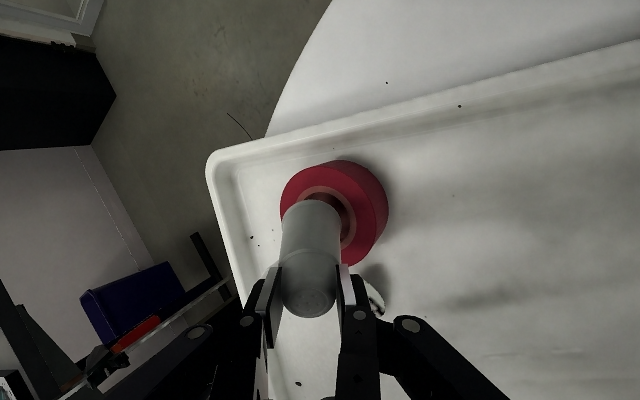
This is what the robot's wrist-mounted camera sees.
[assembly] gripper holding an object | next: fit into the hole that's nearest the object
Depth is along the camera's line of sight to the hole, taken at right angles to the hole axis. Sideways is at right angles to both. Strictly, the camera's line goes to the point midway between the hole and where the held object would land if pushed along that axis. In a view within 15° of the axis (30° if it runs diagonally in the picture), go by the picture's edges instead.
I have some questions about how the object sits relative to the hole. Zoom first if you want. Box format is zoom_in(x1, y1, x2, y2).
zoom_in(180, 130, 390, 340)
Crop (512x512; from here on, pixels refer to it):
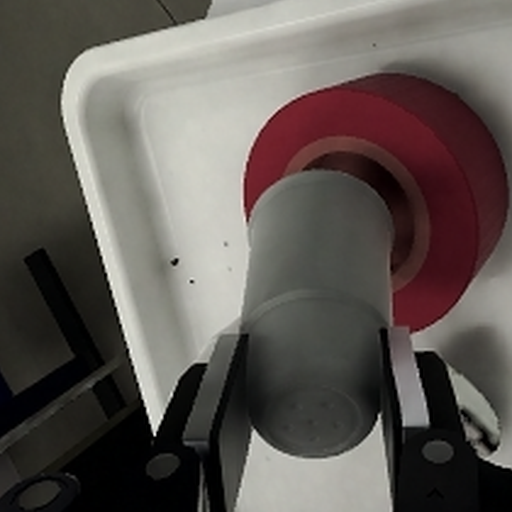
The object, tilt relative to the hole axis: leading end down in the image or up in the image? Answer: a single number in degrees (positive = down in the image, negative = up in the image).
-25
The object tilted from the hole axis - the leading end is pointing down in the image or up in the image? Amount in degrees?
25° up
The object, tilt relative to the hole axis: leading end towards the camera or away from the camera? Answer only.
Away
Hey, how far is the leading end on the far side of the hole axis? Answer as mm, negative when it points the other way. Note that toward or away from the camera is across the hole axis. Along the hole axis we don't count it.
1.2
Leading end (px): x=320, y=232
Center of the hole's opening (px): x=349, y=219
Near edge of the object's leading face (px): x=372, y=186
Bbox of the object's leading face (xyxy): [248, 168, 392, 291]
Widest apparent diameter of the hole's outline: 140 px
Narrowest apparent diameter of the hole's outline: 116 px
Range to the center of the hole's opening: 20.8 cm
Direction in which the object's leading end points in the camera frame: [-0.01, -0.45, 0.89]
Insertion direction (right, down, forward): [0.47, -0.26, 0.85]
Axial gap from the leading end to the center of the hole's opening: 15.7 mm
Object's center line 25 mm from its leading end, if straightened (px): x=276, y=263
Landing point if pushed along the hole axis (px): x=344, y=216
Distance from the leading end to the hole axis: 2.1 mm
